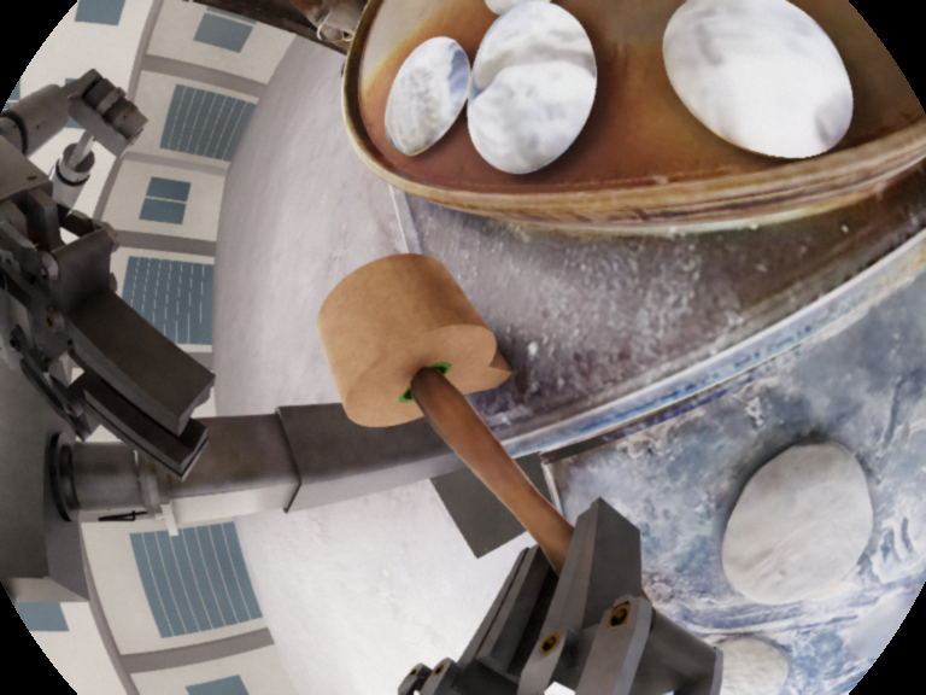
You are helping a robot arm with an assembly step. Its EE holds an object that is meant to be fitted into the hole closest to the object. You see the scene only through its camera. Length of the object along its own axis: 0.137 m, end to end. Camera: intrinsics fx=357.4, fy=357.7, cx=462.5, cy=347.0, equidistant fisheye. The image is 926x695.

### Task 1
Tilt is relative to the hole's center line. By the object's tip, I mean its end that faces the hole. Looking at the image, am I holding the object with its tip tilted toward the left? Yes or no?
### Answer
Yes
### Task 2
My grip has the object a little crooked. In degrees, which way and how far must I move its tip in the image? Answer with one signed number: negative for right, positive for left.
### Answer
-10°
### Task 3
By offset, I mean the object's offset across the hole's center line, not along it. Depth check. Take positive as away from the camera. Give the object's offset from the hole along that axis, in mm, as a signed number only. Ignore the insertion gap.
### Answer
-14.8
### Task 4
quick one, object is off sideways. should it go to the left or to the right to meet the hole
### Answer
to the right
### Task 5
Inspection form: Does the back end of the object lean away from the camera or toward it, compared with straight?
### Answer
The back end leans 3° away from the camera.
